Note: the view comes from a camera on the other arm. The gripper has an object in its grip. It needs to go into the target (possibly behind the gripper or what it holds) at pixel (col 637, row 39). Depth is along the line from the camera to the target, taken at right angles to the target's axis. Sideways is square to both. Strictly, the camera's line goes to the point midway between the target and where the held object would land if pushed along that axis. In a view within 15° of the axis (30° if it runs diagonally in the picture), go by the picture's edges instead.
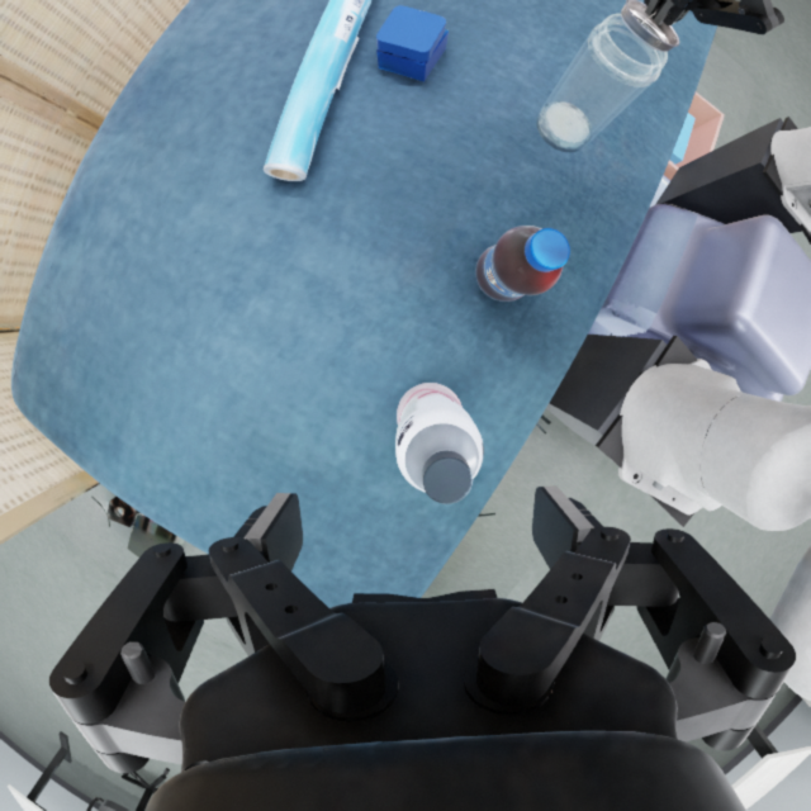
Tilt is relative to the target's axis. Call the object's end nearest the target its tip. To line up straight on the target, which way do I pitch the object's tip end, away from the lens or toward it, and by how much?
Away from the lens, 15.2°
